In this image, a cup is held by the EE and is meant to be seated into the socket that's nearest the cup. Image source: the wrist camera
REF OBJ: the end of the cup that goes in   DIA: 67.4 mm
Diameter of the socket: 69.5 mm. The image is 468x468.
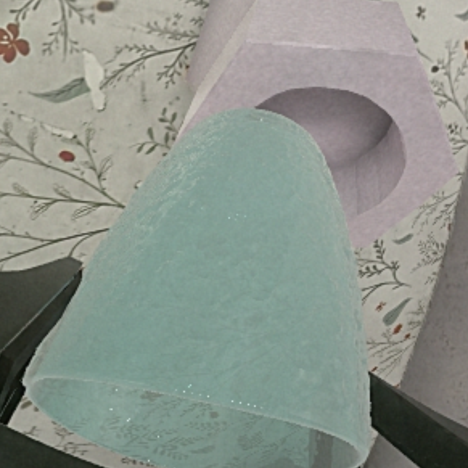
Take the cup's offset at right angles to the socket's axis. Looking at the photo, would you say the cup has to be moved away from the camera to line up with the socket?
Yes
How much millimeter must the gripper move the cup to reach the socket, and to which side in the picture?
24.3 mm to the right
